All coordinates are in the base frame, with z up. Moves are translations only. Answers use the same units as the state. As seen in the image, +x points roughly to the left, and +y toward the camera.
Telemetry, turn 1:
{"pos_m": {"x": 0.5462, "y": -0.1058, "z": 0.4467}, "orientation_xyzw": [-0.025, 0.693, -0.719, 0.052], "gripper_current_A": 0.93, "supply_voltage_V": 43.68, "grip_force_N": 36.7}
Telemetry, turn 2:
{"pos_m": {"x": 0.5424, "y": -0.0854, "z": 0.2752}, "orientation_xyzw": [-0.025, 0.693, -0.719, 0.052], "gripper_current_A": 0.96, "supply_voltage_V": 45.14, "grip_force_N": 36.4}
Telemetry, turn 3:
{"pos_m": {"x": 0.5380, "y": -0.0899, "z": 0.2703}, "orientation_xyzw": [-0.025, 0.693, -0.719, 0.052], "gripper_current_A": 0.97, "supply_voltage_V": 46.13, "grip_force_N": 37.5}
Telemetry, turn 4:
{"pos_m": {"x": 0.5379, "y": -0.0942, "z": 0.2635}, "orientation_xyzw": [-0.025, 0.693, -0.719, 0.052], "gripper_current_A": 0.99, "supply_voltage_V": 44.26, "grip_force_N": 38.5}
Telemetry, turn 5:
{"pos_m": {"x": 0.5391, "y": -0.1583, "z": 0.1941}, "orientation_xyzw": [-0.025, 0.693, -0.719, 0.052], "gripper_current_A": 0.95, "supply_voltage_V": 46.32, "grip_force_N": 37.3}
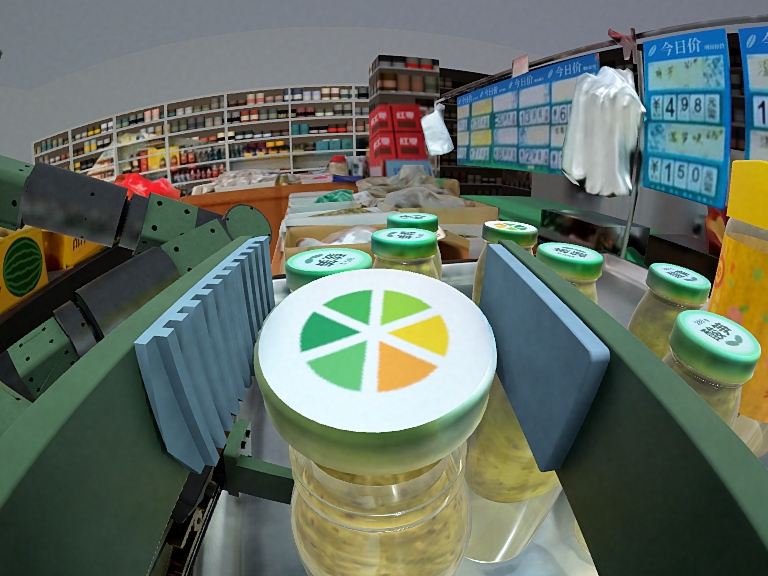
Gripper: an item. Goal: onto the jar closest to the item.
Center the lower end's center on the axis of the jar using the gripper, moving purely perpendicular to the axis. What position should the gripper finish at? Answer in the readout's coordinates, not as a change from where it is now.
{"x": 0.5390, "y": -0.1574, "z": 0.1941}
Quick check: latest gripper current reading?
0.95 A
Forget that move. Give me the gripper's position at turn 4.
{"x": 0.5379, "y": -0.0942, "z": 0.2635}
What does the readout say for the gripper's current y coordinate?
-0.1583 m
